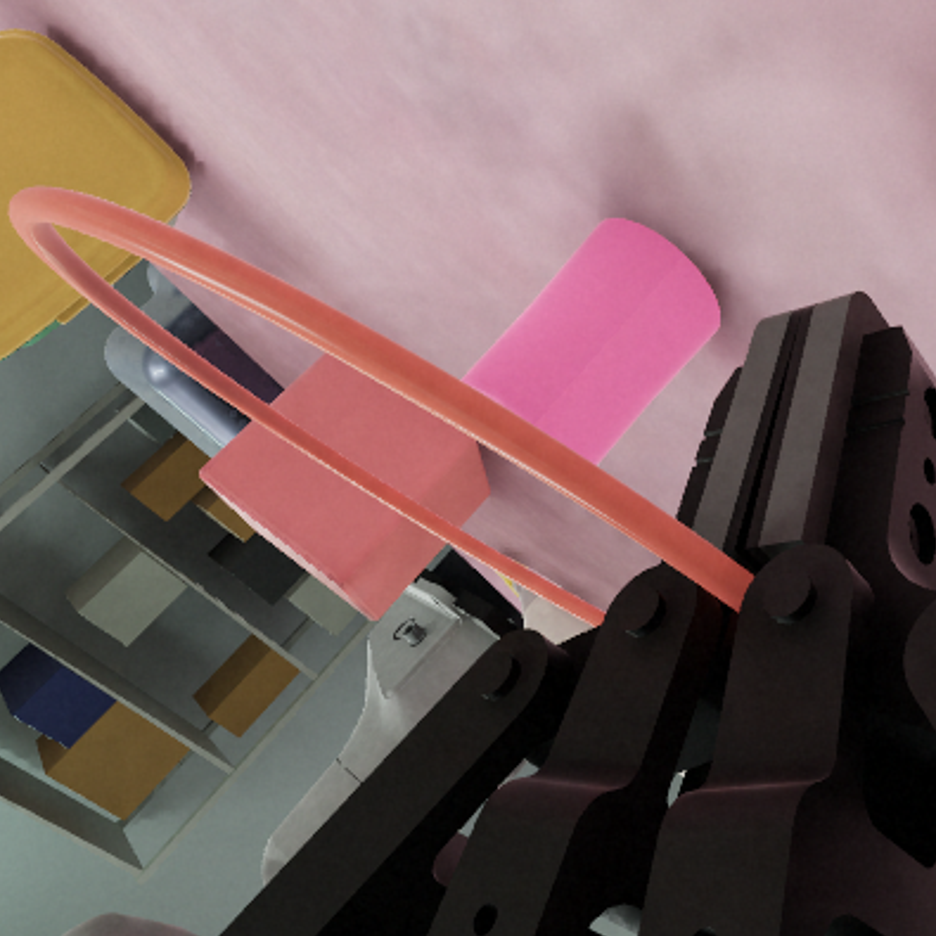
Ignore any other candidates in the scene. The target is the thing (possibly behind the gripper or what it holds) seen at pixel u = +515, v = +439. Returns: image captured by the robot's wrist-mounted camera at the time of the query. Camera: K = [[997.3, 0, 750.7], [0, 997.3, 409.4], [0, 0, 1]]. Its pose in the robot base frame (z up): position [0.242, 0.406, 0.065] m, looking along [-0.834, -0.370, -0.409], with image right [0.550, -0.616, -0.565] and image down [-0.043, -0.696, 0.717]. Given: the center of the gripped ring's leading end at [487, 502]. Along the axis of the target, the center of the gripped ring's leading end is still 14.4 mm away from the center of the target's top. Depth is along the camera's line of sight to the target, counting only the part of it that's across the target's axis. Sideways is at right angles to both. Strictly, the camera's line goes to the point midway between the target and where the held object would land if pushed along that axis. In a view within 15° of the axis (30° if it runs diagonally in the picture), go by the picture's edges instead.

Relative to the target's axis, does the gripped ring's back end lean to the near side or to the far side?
far side
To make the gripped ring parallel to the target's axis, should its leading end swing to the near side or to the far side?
far side
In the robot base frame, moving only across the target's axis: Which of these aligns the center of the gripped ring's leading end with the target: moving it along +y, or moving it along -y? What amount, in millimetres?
0.3 mm -y
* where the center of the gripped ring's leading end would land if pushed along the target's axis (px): [547, 436]
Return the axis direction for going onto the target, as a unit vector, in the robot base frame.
[0.00, 0.00, -1.00]
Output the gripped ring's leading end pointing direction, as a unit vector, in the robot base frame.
[0.03, 0.16, -0.99]
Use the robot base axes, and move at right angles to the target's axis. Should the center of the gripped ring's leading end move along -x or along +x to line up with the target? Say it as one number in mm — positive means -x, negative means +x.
15.3
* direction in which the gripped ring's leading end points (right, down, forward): [0.48, -0.82, 0.32]
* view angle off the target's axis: 76 deg
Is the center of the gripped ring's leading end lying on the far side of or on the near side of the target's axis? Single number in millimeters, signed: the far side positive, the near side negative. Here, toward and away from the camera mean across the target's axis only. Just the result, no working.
-14.9
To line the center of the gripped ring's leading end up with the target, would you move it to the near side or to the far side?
far side
